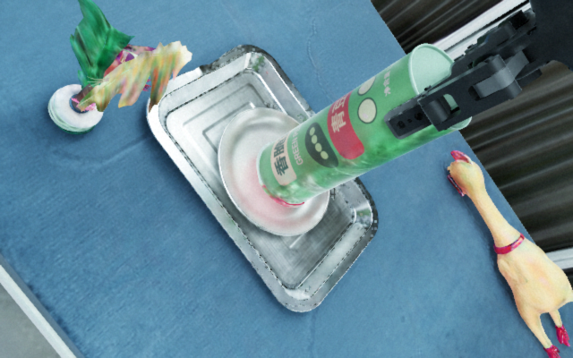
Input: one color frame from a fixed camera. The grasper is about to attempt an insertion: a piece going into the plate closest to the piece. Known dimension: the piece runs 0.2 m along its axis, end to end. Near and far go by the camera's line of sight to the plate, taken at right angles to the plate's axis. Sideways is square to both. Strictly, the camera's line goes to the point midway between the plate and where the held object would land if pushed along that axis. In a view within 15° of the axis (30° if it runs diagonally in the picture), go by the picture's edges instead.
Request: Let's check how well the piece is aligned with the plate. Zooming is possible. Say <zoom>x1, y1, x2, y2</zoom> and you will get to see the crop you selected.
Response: <zoom>180, 40, 450, 310</zoom>
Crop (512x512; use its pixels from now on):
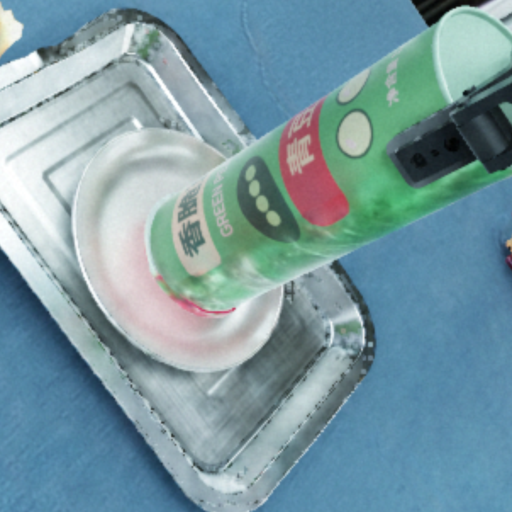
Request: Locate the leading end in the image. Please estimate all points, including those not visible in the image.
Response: [197, 254]
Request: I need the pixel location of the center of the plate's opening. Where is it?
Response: [186, 245]
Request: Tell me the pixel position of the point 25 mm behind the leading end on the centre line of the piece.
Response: [226, 238]
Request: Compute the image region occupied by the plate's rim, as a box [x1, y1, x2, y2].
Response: [77, 131, 281, 365]
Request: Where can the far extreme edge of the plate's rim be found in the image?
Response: [260, 202]
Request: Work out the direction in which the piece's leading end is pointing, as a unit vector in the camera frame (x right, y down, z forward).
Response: [-0.59, 0.32, 0.74]
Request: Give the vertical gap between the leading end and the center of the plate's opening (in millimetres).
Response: 3.4
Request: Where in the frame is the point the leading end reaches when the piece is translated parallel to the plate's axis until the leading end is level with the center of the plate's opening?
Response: [194, 256]
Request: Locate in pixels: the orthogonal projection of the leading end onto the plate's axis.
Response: [189, 243]
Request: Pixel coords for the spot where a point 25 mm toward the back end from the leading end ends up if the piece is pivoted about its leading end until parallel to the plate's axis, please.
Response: [225, 238]
